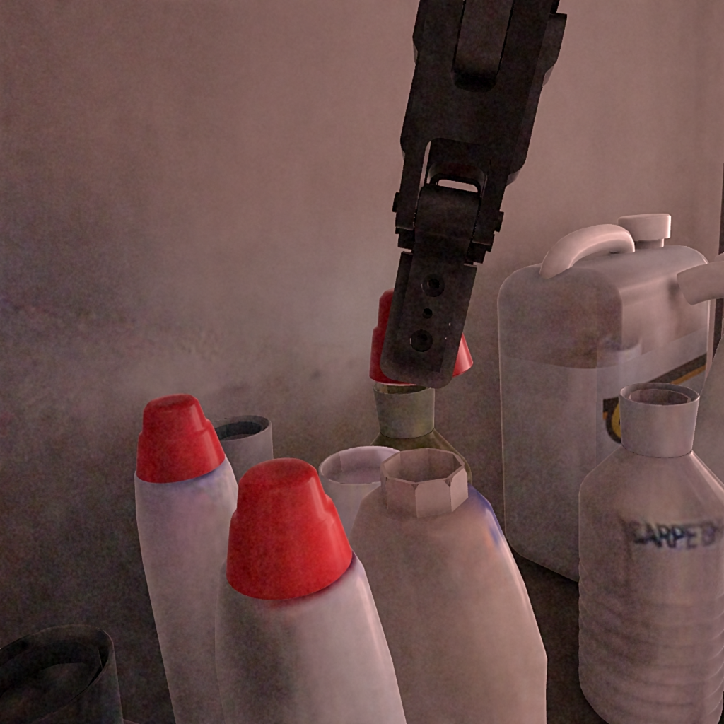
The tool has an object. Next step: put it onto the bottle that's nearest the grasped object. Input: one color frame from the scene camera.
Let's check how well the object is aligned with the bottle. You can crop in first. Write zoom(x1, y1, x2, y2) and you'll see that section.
zoom(310, 270, 540, 500)
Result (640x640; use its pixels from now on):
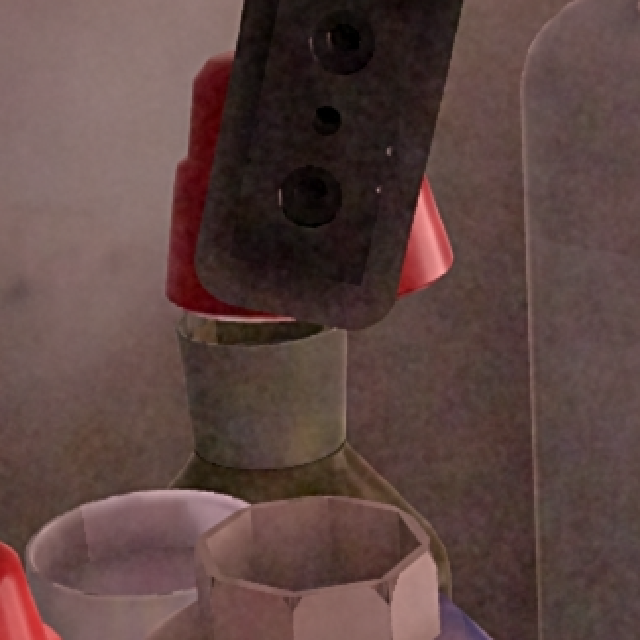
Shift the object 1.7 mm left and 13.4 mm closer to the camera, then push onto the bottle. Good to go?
No. Swing the object's tail end 3.2° right, pivoting on its bottom. Then make that move, and slide it straight on.
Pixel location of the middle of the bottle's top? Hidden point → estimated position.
(311, 542)
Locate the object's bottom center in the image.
(308, 280)
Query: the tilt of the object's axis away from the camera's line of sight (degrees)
75.1°
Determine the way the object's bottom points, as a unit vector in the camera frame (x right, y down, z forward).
[0.14, 0.96, 0.23]
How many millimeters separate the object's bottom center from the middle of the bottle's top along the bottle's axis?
28.1 mm
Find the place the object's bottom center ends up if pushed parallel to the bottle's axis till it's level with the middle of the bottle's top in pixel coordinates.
(323, 496)
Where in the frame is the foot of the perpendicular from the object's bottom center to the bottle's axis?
(295, 314)
